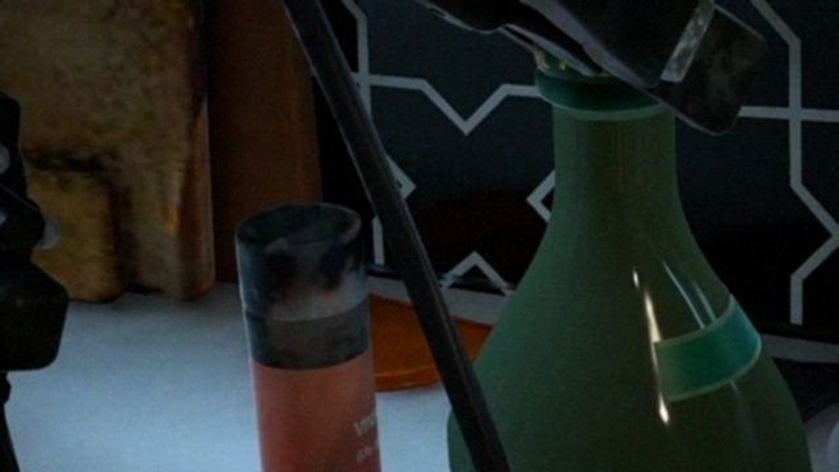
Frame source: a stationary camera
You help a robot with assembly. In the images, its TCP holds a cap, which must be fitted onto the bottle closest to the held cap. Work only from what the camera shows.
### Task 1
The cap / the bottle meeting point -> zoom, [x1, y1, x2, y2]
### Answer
[520, 10, 730, 220]
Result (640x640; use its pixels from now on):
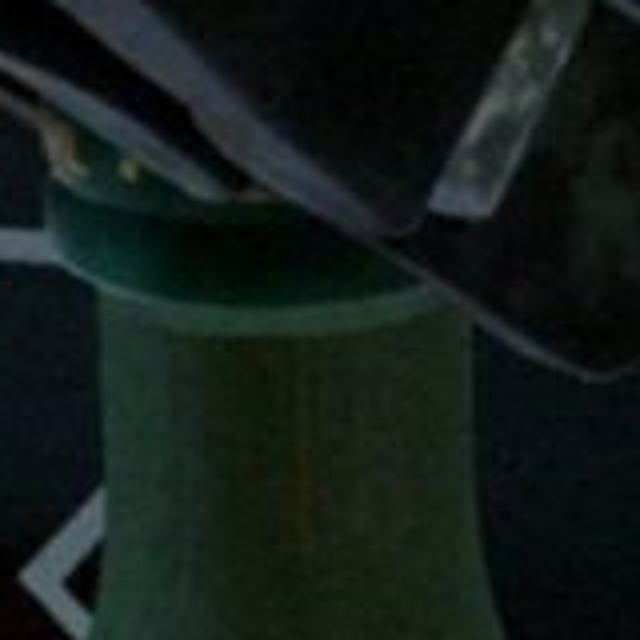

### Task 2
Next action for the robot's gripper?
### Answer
Shift the cap 5.7 mm further from the camera. Then guide it straight on.
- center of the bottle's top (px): (283, 280)
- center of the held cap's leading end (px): (280, 243)
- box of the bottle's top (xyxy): [96, 227, 470, 337]
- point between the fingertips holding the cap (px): (504, 187)
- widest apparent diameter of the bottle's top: 374 px
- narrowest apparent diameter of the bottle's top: 109 px
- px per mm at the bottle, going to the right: 14.8
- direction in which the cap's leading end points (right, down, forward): [0.06, 0.93, 0.37]
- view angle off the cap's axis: 72 degrees
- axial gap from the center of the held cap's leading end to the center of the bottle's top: 4.3 mm
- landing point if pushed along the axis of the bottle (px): (281, 305)
